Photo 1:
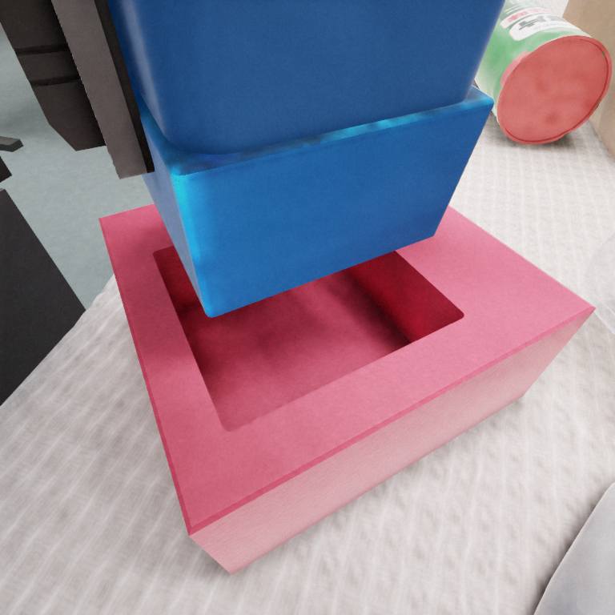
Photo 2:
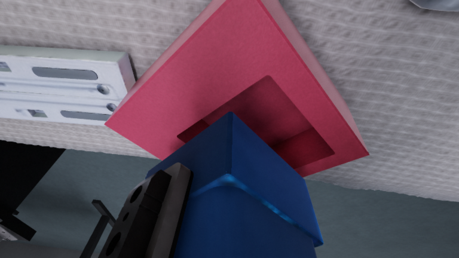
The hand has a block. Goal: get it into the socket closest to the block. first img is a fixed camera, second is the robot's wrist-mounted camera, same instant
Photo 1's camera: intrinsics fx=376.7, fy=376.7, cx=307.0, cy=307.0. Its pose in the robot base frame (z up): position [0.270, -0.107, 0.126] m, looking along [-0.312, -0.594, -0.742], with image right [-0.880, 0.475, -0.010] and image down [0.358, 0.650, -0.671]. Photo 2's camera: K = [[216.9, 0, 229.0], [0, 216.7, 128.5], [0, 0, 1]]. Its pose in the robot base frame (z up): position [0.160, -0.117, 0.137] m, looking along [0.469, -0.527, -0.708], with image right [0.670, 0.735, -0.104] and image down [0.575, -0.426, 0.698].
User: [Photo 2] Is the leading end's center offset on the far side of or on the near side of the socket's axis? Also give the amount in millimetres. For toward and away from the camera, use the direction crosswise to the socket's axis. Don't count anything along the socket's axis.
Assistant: Far side, 8.7 mm
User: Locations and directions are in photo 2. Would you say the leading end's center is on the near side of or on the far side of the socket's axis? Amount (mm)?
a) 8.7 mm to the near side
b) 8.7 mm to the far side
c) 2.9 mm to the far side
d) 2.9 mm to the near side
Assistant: b
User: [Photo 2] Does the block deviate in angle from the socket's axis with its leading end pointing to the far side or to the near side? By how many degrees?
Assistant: Far side, 6 degrees
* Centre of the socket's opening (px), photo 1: (295, 281)
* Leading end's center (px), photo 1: (278, 195)
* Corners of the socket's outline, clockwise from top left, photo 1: (151, 252), (334, 195), (466, 316), (225, 434)
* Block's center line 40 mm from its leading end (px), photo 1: (280, 29)
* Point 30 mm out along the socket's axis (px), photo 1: (291, 188)
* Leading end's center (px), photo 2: (226, 176)
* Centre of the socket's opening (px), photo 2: (254, 144)
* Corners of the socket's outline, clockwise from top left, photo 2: (175, 136), (268, 73), (336, 153), (246, 186)
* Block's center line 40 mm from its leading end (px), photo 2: (223, 250)
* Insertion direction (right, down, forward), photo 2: [0.10, -0.70, 0.71]
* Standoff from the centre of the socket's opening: 18.2 mm
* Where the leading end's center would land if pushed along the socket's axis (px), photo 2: (229, 152)
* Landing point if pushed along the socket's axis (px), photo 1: (282, 245)
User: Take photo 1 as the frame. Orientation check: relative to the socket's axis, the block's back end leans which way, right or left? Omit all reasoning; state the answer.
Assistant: Right
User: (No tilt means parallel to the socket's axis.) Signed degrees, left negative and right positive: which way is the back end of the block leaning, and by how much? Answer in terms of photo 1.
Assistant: +4°
